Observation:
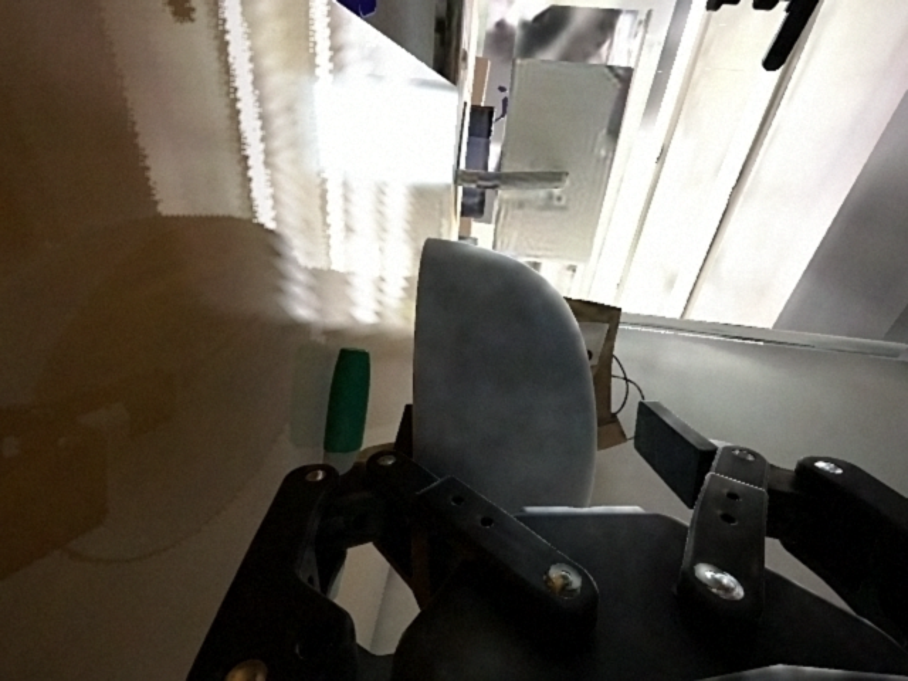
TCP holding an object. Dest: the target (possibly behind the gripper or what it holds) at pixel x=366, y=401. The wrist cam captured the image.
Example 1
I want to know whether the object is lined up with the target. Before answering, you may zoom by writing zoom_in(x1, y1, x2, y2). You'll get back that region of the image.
zoom_in(260, 110, 820, 670)
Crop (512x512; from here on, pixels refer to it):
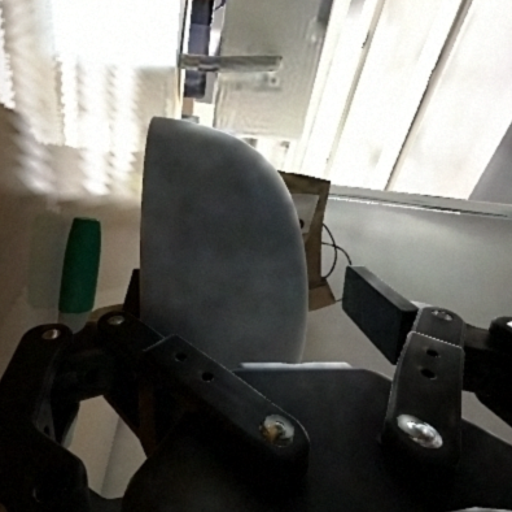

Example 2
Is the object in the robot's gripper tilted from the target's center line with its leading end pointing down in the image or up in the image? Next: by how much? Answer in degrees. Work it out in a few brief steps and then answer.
Leading end at (157, 274)
50 mm back along its center line: (244, 274)
If it were straight, that would be at (244, 286)
The difference has a component of 12.0 px up in the image
At about 1.79 px/mm, that's 12.0 / 1.79 = 6.7 mm
Its rear end leans asin(6.7 / 50) = 8° that way, so its leading end points down in the image
=> Down, 8°

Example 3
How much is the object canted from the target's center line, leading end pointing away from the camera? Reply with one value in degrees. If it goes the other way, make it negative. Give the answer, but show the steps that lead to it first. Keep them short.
If it were straight, the object would be seen about 85° from end-on
It's seen about 86° from end-on
Its rear end leans 86 - 85 = 1° farther from the camera, so its leading end points closer to the camera
=> -1

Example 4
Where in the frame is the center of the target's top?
(97, 266)

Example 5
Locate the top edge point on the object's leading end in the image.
(158, 131)

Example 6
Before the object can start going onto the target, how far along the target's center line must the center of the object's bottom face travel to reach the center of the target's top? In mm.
35.7 mm

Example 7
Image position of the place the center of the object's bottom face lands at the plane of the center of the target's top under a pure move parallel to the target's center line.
(96, 266)
